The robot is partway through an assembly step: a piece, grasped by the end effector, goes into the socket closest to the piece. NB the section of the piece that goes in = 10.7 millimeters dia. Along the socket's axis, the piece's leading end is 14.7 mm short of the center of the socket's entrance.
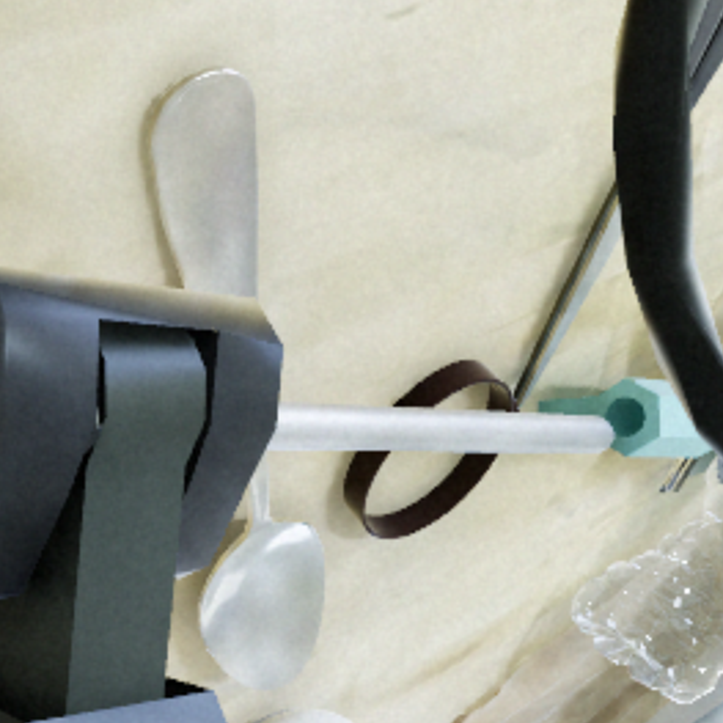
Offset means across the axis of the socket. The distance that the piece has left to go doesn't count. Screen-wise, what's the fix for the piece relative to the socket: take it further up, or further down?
Take it further up on the screen.

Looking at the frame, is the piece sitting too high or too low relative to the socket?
Too low

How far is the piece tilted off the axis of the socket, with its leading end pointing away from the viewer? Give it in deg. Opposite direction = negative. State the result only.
-1

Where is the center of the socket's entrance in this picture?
(625, 417)

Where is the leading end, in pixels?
(599, 435)

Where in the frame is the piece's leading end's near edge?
(616, 435)

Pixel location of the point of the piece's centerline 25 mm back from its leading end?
(552, 433)

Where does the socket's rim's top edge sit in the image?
(626, 396)

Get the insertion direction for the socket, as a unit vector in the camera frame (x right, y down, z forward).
[0.77, 0.01, 0.64]

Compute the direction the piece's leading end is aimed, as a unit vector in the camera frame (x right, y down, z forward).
[0.78, 0.01, 0.63]

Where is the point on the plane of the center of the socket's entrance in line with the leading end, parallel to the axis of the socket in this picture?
(624, 435)

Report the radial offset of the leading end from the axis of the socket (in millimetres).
5.5
